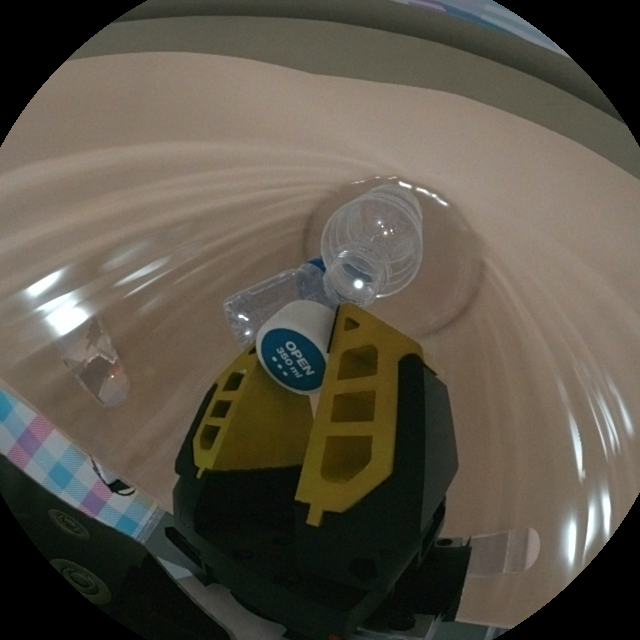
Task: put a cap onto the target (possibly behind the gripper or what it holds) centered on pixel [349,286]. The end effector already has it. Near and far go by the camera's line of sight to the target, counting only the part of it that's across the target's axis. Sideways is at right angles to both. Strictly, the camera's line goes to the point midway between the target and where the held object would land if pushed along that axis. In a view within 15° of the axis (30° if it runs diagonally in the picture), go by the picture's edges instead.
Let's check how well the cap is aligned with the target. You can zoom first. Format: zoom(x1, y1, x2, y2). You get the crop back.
zoom(230, 230, 400, 400)
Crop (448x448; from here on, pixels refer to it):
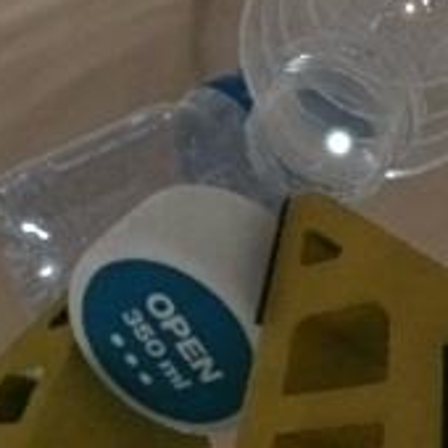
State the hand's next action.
Tilt the cap's rear end 5.6° right and 6.6° away from the camera, pivoting on its leading end. Move the cap 2 mm right and 6 mm toward the camera. Then push it straight on.
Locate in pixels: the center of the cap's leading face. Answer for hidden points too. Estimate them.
[215, 286]
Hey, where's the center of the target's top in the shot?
[315, 148]
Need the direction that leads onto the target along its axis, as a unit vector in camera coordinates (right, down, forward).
[0.37, -0.57, 0.74]
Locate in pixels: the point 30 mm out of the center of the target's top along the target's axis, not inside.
[254, 252]
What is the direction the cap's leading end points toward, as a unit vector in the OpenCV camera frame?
[0.40, -0.44, 0.80]
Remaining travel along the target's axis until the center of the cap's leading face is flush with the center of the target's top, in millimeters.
34 mm
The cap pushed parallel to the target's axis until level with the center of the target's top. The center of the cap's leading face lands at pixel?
[289, 167]
